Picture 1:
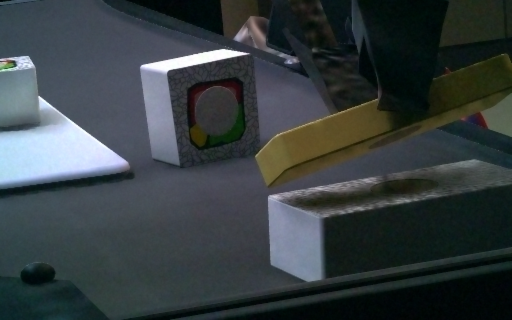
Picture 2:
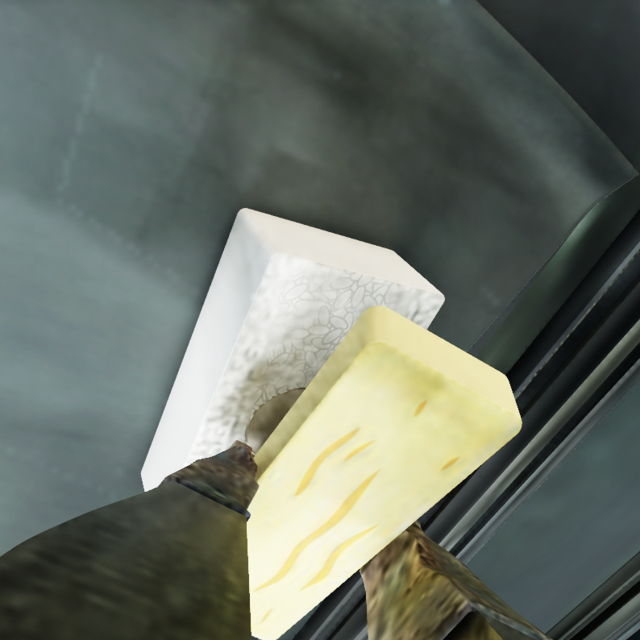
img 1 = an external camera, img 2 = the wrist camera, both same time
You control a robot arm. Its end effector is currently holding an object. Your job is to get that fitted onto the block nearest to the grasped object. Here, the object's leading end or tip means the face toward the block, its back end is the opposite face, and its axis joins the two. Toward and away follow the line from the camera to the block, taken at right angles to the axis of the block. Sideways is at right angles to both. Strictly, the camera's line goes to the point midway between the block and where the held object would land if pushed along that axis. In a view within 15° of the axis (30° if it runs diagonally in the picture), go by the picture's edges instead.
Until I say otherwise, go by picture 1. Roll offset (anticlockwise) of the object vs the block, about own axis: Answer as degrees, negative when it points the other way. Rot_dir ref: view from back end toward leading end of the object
-4.7
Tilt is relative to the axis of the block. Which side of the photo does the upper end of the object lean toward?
The left.
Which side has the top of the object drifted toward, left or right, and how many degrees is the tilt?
Left, 18.6°
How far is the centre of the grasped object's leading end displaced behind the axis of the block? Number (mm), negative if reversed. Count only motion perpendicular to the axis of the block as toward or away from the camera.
-0.9
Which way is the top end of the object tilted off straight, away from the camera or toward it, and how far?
Away from the camera, 18.5 degrees
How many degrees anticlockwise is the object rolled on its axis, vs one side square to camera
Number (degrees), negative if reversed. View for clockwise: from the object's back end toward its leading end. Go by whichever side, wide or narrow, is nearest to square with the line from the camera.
21.2
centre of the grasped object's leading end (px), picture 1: [395, 137]
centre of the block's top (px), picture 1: [403, 186]
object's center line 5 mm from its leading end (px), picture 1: [388, 121]
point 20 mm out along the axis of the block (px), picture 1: [398, 118]
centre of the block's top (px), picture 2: [290, 427]
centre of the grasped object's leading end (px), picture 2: [314, 485]
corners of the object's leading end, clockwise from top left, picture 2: [373, 297], [517, 379], [277, 601], [177, 557]
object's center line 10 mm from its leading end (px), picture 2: [309, 528]
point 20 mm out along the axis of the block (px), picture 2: [327, 501]
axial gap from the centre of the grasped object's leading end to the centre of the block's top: 14.7 mm
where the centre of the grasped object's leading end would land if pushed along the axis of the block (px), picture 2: [288, 433]
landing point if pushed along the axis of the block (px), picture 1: [398, 187]
